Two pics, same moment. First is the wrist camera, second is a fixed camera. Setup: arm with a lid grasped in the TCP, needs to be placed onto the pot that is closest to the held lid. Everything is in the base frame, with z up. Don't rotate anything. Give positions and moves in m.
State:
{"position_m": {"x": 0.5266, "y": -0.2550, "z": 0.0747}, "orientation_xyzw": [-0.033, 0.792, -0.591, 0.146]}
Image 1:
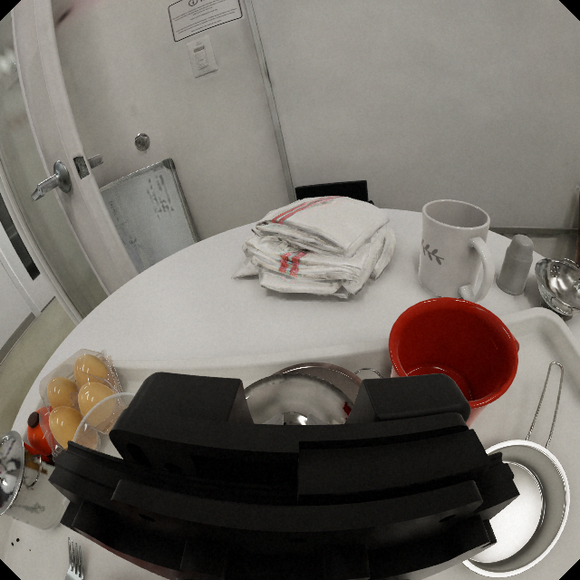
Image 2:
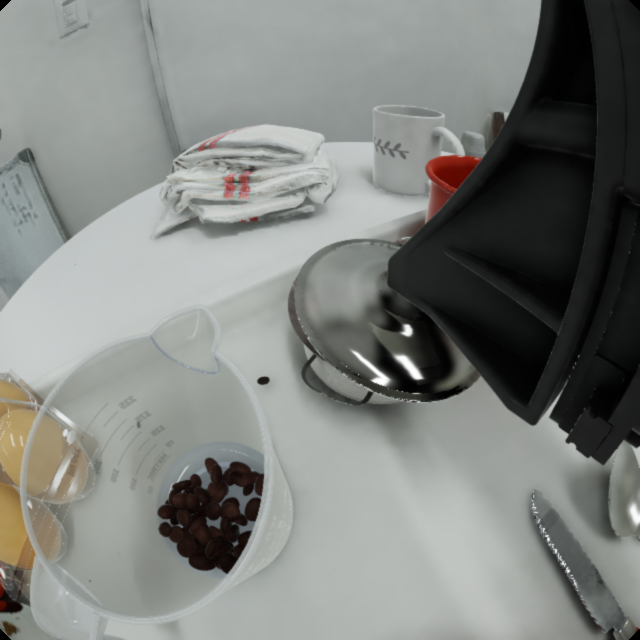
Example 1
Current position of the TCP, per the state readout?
{"x": 0.5266, "y": -0.2550, "z": 0.0747}

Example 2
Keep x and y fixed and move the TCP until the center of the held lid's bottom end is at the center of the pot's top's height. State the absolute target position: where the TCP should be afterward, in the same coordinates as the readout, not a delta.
{"x": 0.5266, "y": -0.2550, "z": 0.0595}

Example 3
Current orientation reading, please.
[-0.033, 0.792, -0.591, 0.146]
